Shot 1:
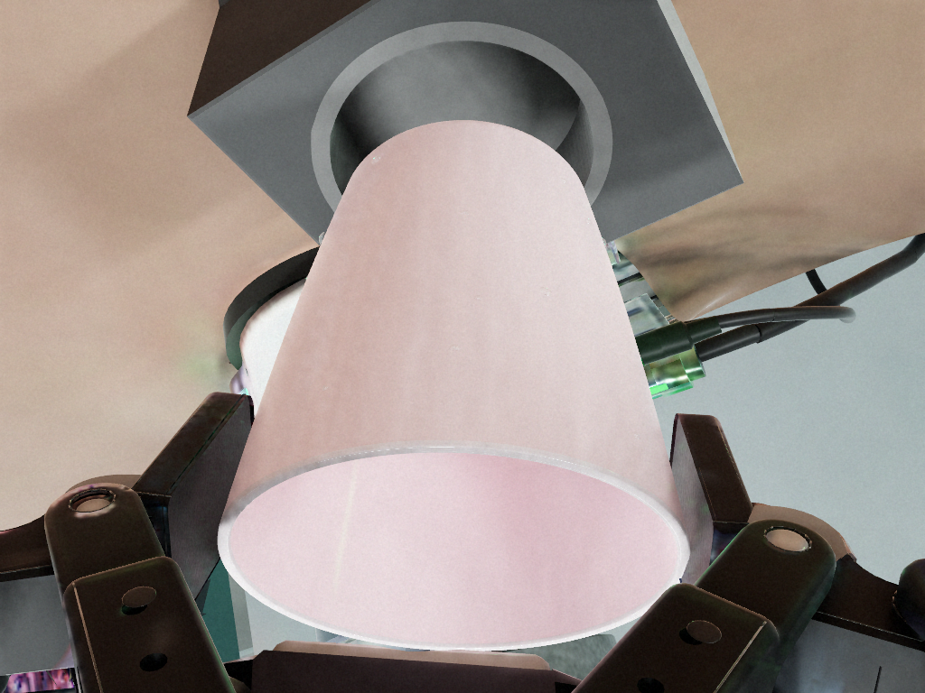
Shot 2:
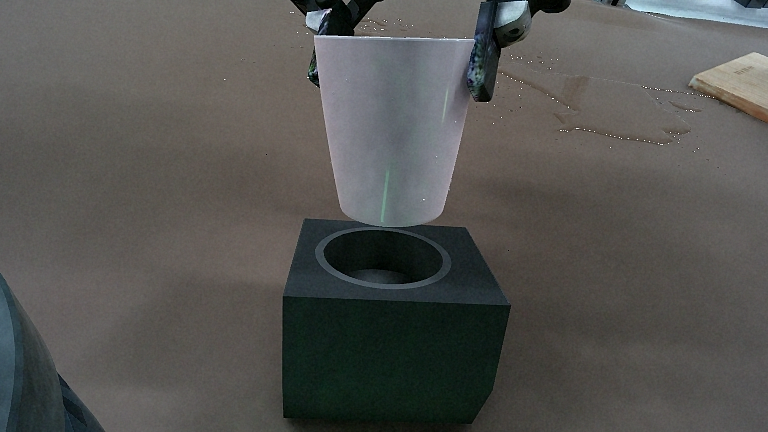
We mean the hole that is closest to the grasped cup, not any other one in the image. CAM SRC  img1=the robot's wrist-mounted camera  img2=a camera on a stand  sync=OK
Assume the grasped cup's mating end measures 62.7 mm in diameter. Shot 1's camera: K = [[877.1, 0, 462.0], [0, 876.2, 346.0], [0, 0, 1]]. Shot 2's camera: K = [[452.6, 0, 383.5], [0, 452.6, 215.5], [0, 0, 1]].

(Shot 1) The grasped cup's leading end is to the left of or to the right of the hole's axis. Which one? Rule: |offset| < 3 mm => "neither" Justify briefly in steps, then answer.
Leading end at (465, 214), hole at (462, 161)
Gap along the axis ≈ 24.9 mm
Pushed straight in, it lands at (462, 146)
Its miss has a component of 1.3 px to the right
Scale that way ≈ 4.11 px/mm
Offset = 1.3 / 4.11 = 0.3 mm
Answer: neither
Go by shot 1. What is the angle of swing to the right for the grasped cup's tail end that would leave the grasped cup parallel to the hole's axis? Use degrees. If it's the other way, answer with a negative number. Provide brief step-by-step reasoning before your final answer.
Leading end at (465, 214)
50 mm back along its center line: (459, 397)
If it were straight, that would be at (473, 392)
The difference has a component of 14.4 px to the left
At about 5.36 px/mm, that's 14.4 / 5.36 = 2.7 mm
Its tail end leans asin(2.7 / 50) = 3° that way, so its leading end points to the right
Answer: 3
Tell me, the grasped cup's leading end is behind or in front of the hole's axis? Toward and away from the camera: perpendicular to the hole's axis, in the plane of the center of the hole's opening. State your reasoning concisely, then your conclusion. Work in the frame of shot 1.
Shot 1: leading end at (465, 214), hole at (462, 161)
Shot 2: leading end at (391, 208), hole at (383, 253)
Let g be the gap along the axis, d the offset away from shot 1's camera, and s the offset to the right in shot 1
s ≈ 0.3 mm
In shot 1 it looks 11.7 mm out along the axis: 0.61 g + 0.79 d = 11.7
In shot 2 it looks 24.1 mm out along the axis: 0.9 g - 0.4 d - 0.18 s = 24.1
Solving: g = 24.9 mm, d = -4.4 mm
Answer: in front
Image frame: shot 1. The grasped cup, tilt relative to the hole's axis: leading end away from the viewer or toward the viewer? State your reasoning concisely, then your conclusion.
If it were straight, the grasped cup would be seen about 41° from end-on
It's seen about 43° from end-on
Its tail end leans 43 - 41 = 2° away from the viewer, so its leading end points toward the viewer
Answer: toward
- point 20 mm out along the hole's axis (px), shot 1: (464, 215)
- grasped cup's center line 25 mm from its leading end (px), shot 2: (393, 163)
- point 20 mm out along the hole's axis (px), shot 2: (386, 219)
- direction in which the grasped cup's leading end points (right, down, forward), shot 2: [-0.02, 0.93, 0.37]
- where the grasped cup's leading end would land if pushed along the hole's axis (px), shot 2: (387, 251)
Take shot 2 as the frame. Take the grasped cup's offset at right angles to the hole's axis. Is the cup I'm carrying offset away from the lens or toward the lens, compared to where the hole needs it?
It's offset away from the lens.
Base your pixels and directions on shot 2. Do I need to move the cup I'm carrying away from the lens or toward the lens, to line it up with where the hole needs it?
I need to move it toward the lens.
